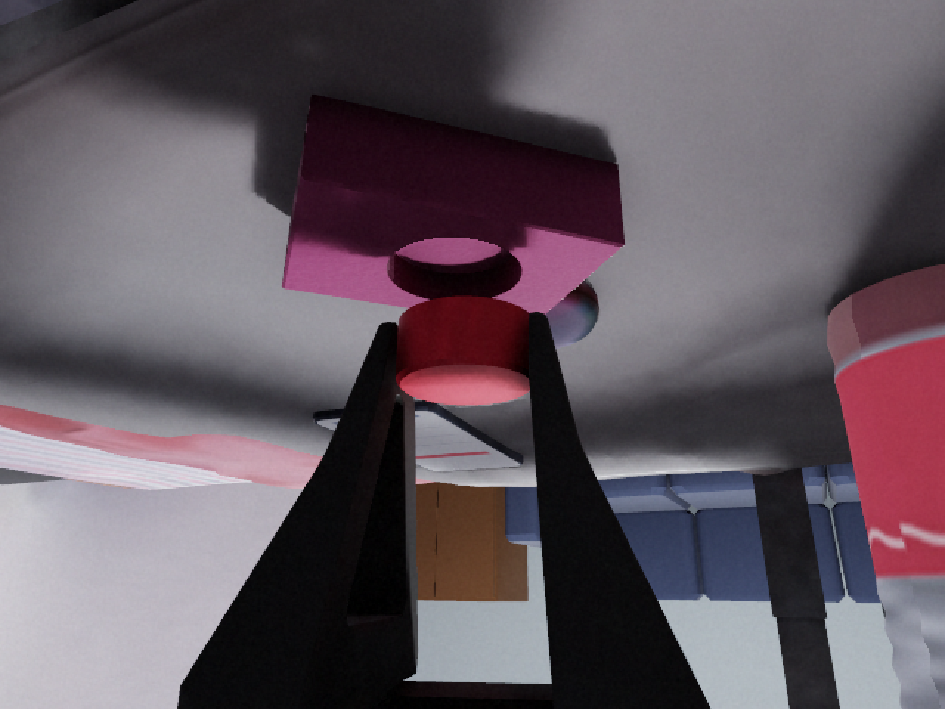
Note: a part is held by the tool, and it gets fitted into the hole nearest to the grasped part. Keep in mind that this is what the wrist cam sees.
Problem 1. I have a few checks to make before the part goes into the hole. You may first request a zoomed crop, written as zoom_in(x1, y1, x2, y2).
zoom_in(310, 150, 570, 410)
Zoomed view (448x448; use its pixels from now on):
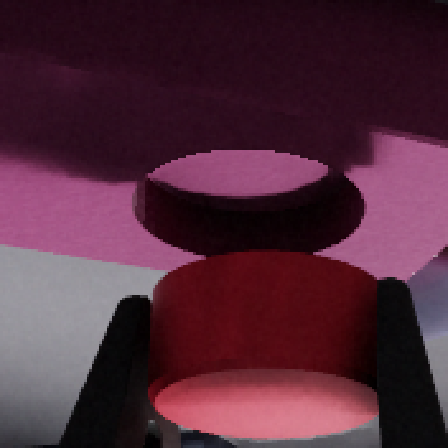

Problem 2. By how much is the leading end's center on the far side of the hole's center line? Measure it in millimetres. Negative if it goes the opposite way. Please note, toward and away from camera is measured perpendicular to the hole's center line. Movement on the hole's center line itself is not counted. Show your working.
Leading end at [269, 302], hole at [248, 211]
Gap along the axis ≈ 15.9 mm
Pushed straight in, it lands at [271, 192]
Its miss has a component of 19.0 px nearer to the camera
Scale that way ≈ 3.58 px/mm
Offset = 19.0 / 3.58 = 5.3 mm
Answer: -5.3

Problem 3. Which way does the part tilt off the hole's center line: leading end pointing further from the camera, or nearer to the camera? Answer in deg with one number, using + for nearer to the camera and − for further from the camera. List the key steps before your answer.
Leading end at [269, 302]
10 mm back along its center line: [269, 376]
If it were straight, that would be at [268, 376]
The difference has a component of 0.0 px further from the camera
At about 2.69 px/mm, that's 0.0 / 2.69 = 0.0 mm
Its back end leans asin(0.0 / 10) = 0° that way
Answer: 0

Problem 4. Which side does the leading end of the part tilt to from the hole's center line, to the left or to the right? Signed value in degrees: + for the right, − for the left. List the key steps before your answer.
Leading end at [269, 302]
10 mm back along its center line: [269, 376]
If it were straight, that would be at [268, 376]
The difference has a component of 0.7 px to the right
At about 8.04 px/mm, that's 0.7 / 8.04 = 0.1 mm
Its back end leans asin(0.1 / 10) = 1° that way, so its leading end points to the left
Answer: -1

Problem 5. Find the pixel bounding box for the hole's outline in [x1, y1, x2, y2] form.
[132, 149, 365, 261]

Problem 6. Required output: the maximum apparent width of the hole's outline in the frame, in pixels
234

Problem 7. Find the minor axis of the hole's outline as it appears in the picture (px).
111

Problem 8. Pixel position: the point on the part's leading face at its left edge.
[151, 300]

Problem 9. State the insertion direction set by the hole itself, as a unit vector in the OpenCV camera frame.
[0.01, -0.93, 0.36]

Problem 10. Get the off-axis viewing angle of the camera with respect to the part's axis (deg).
67

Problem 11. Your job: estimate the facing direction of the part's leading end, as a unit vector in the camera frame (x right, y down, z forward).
[0.00, -0.93, 0.36]
